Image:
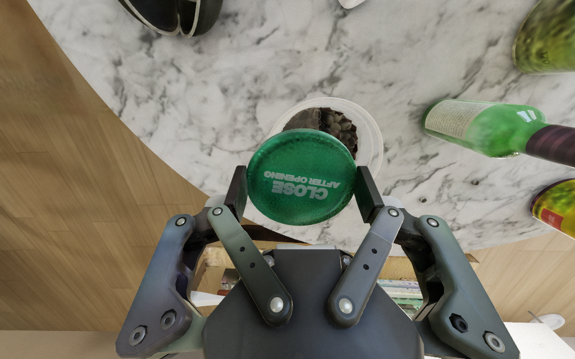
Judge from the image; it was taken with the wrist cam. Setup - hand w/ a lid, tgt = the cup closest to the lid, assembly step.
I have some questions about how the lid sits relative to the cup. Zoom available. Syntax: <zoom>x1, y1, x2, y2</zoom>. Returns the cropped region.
<zoom>170, 60, 430, 320</zoom>
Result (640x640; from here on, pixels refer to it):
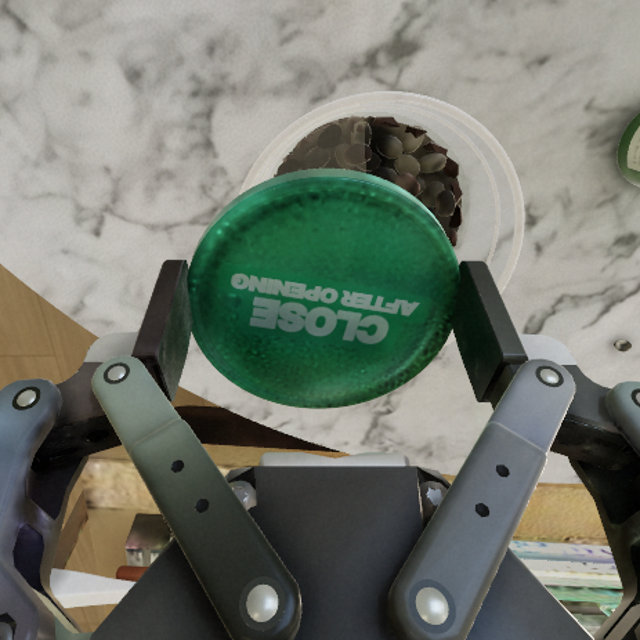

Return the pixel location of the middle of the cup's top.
[375, 249]

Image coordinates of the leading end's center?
[320, 299]

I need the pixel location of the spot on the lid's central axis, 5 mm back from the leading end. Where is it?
[321, 308]

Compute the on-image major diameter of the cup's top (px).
299 px

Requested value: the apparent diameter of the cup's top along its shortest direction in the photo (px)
270 px

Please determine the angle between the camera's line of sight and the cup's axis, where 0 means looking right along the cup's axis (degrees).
23.0°

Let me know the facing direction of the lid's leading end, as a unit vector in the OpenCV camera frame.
[0.01, -0.53, 0.85]

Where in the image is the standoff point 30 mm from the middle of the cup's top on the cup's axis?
[392, 288]

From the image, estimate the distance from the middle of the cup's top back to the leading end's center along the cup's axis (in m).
0.0111 m

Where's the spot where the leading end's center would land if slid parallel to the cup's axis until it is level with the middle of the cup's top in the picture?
[319, 284]

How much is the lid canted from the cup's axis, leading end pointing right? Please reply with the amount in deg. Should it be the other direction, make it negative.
1.0

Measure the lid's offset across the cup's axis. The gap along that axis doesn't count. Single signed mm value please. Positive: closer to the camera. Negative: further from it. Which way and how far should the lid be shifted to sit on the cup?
8.0

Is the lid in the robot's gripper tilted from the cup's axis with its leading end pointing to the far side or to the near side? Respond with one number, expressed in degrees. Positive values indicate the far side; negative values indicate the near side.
-5.6

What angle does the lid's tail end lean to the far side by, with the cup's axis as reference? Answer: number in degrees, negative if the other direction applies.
5.6
